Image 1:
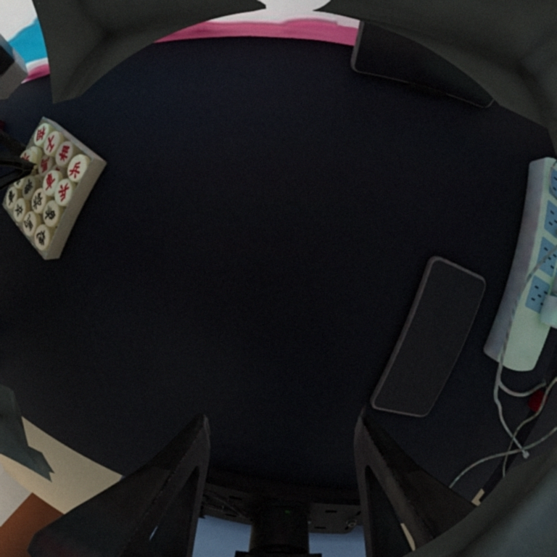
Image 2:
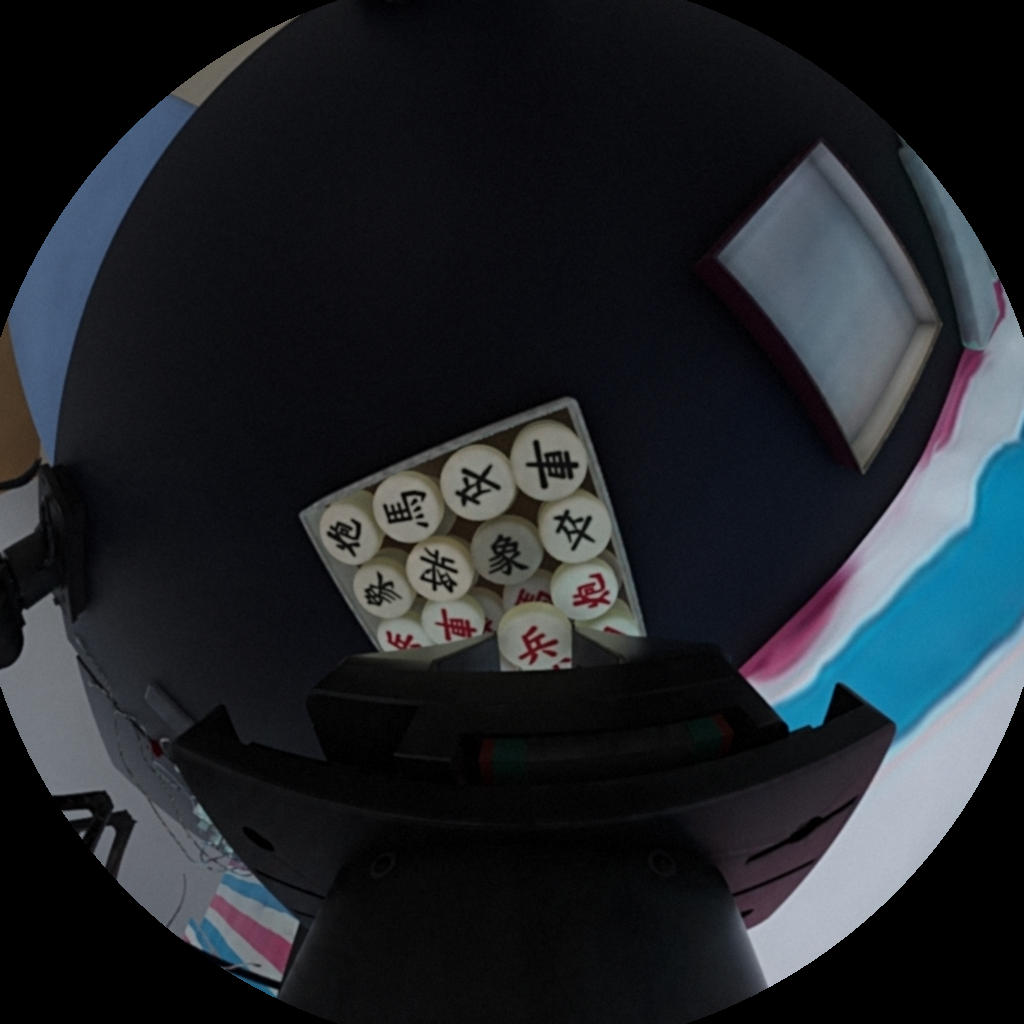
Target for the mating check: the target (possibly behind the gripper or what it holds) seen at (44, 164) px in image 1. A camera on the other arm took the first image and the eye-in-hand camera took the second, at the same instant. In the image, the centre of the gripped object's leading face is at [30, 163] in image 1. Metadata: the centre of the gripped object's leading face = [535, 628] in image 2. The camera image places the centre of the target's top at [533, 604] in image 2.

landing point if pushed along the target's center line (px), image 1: [43, 166]
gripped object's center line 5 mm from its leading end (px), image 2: [535, 637]
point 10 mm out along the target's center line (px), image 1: [38, 163]
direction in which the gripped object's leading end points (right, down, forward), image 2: [0.05, -0.34, 0.94]
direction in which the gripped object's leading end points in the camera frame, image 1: [0.02, -0.14, 0.99]

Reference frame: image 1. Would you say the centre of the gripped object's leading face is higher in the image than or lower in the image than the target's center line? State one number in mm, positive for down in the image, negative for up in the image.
2.1

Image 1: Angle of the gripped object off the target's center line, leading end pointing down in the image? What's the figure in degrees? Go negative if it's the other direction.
0

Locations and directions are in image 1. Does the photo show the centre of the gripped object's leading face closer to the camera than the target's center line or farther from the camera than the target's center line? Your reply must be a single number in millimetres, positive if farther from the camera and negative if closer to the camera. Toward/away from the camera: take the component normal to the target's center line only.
1.8

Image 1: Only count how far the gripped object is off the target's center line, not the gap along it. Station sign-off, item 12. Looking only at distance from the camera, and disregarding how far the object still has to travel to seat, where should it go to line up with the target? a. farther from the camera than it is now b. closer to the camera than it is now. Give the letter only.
b
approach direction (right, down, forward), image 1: [0.03, -0.13, 0.99]
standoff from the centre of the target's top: 20.8 mm
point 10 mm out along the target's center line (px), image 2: [534, 617]

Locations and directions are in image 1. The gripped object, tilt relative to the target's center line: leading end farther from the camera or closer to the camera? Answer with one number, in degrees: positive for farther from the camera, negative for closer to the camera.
1
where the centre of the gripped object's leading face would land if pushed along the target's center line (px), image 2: [534, 598]
